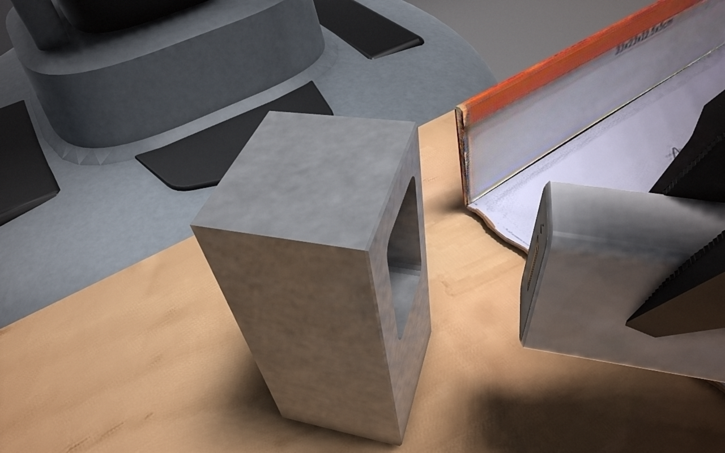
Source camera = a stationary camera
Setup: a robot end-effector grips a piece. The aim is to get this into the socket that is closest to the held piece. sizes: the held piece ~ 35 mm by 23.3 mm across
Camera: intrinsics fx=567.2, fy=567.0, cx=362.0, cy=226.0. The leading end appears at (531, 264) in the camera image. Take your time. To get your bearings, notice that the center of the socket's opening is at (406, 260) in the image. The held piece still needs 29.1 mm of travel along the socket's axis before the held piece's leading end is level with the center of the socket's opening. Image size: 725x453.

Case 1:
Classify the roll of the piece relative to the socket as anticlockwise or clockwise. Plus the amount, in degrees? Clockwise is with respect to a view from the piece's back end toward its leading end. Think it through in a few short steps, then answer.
Across its leading end, its midline runs from (518, 317) to (546, 203)
Matched to the socket, that would run from (518, 309) to (546, 211)
So it's rolled about 8° clockwise
Answer: 8° clockwise

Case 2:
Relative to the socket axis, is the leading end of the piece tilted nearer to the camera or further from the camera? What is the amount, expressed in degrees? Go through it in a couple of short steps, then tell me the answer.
If it were straight, the piece would be seen about 90° from end-on
It's seen about 97° from end-on
Its back end leans 97 - 90 = 7° further from the camera, so its leading end points nearer to the camera
Answer: 7° nearer

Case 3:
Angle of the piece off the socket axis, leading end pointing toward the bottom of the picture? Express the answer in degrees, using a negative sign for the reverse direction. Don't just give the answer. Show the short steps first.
Leading end at (531, 264)
20 mm back along its center line: (623, 278)
If it were straight, that would be at (625, 278)
The difference has a component of 0.4 px toward the bottom of the picture
At about 4.51 px/mm, that's 0.4 / 4.51 = 0.1 mm
Its back end leans asin(0.1 / 20) = 0° that way
Answer: 0

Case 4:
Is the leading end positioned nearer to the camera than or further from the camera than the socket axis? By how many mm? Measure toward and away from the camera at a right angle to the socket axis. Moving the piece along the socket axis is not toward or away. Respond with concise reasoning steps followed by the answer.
Leading end at (531, 264), socket at (406, 260)
Gap along the axis ≈ 29.1 mm
Pushed straight in, it lands at (408, 247)
Its miss has a component of 0.2 px nearer to the camera
Scale that way ≈ 0.86 px/mm
Offset = 0.2 / 0.86 = 0.2 mm
Answer: 0.2 mm nearer

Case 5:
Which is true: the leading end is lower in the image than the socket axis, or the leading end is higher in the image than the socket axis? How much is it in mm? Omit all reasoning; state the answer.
3.3 mm higher

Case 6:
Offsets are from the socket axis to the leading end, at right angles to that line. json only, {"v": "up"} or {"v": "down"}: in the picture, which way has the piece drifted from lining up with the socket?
{"v": "up"}

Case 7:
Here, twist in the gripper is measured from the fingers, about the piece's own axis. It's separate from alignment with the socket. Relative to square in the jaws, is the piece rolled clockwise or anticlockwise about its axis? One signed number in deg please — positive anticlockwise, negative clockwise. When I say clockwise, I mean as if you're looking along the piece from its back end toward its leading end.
-8

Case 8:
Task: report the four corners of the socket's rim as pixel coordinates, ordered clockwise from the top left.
(414, 169), (422, 270), (399, 346), (385, 247)

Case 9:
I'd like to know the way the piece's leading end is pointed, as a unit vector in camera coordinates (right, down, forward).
[-0.97, -0.14, 0.18]

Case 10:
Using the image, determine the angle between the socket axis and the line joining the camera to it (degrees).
78
